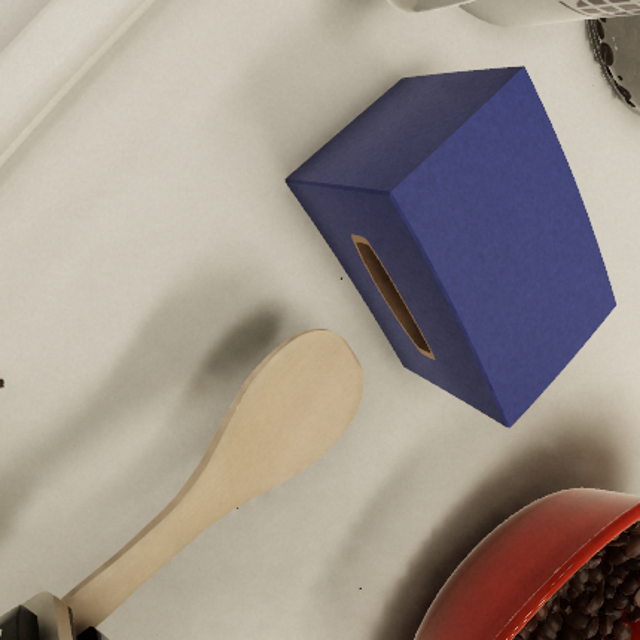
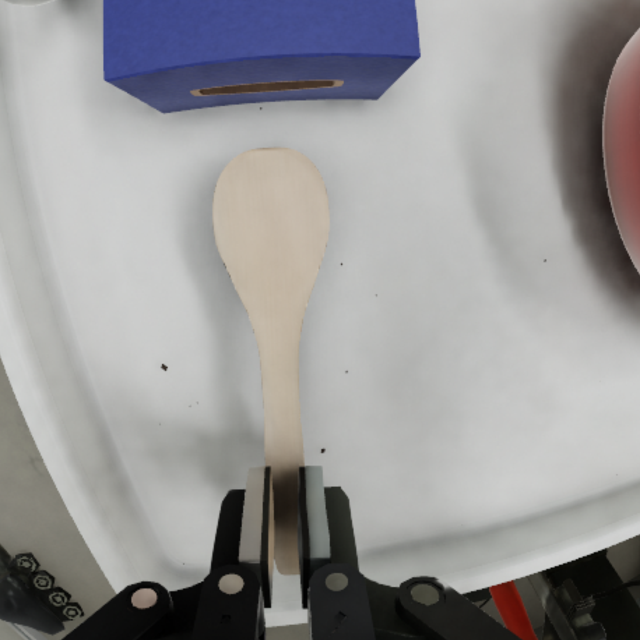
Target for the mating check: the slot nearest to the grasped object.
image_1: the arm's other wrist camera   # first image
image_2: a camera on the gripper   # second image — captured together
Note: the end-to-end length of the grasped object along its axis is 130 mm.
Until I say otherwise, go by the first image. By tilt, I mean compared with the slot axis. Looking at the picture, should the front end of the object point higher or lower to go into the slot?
lower

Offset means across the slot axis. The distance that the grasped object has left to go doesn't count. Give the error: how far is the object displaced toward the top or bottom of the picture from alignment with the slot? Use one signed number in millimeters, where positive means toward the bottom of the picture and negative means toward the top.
+2.1 mm

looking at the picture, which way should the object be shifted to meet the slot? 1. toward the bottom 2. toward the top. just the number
2

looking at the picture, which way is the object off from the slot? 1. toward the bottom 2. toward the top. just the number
1

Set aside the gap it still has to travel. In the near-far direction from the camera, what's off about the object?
It's too near the camera.

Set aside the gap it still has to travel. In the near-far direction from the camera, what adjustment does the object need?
Move it farther from the camera.

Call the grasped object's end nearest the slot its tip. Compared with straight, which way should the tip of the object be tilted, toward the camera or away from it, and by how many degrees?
Toward the camera, 6.3°

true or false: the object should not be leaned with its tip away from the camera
true
